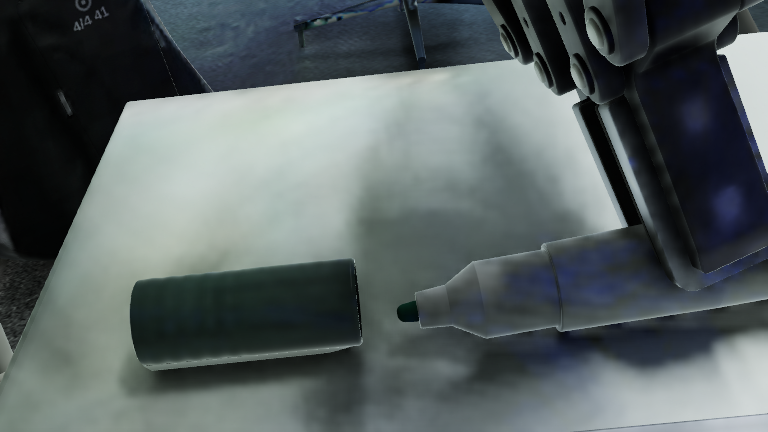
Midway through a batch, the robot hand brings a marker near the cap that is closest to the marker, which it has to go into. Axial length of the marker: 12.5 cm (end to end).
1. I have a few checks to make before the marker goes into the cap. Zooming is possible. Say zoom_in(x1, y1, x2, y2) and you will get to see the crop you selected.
zoom_in(290, 192, 530, 432)
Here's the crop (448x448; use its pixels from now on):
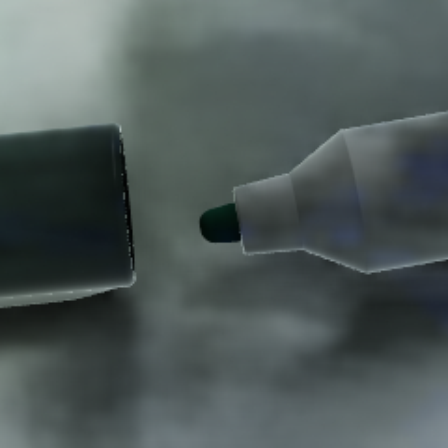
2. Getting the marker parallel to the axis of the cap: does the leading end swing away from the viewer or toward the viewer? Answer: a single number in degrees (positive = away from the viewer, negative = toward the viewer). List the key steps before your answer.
Leading end at (200, 228)
20 mm back along its center line: (390, 195)
If it were straight, that would be at (392, 208)
The difference has a component of 0.5 px toward the viewer
At about 1.24 px/mm, that's 0.5 / 1.24 = 0.4 mm
Its tail end leans asin(0.4 / 20) = 1° that way, so its leading end points away from the viewer
Final answer: -1
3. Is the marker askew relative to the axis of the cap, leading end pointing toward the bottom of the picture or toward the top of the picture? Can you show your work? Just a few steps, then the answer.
Leading end at (200, 228)
20 mm back along its center line: (390, 195)
If it were straight, that would be at (392, 208)
The difference has a component of 13.7 px toward the top of the picture
At about 9.73 px/mm, that's 13.7 / 9.73 = 1.4 mm
Its tail end leans asin(1.4 / 20) = 4° that way, so its leading end points toward the bottom of the picture
Final answer: down
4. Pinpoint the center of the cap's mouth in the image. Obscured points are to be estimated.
(127, 203)
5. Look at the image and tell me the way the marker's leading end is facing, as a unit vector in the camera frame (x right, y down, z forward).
[-0.99, 0.17, 0.01]
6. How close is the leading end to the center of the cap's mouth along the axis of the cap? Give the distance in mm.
7.3 mm
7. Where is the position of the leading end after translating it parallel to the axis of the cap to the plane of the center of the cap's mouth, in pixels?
(130, 235)
